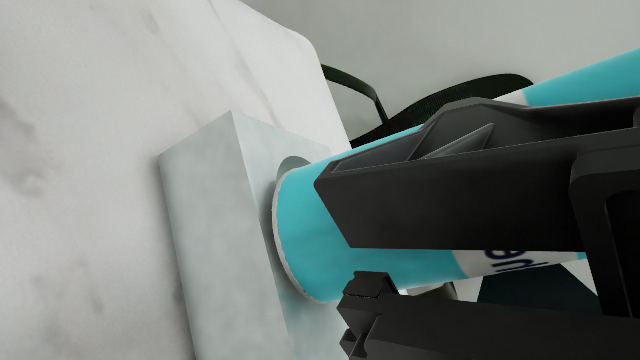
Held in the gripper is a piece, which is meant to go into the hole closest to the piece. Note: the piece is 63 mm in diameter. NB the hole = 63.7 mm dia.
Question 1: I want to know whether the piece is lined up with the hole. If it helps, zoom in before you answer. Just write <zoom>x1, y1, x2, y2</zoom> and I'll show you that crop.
<zoom>180, 30, 510, 360</zoom>
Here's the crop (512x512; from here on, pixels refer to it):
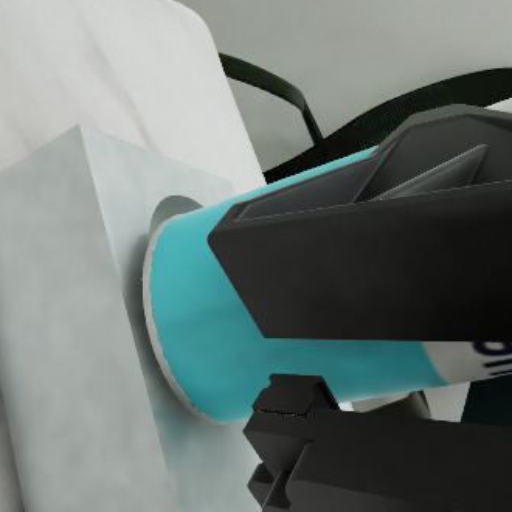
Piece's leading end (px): (206, 316)
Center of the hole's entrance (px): (211, 283)
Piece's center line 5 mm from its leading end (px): (221, 312)
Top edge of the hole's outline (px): (174, 195)
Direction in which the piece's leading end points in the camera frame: [-0.85, 0.28, 0.45]
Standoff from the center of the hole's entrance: 3.8 mm
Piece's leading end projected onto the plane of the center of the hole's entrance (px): (196, 320)

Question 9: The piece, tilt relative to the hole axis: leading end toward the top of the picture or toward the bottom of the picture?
Up

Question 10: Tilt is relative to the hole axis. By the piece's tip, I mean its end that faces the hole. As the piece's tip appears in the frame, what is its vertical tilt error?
Tip tilted up

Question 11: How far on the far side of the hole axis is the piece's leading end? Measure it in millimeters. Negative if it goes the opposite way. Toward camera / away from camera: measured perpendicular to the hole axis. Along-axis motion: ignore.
-17.8

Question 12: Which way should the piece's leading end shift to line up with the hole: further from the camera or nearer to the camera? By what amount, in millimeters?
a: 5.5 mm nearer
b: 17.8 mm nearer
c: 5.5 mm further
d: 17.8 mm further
d
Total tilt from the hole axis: 6 degrees
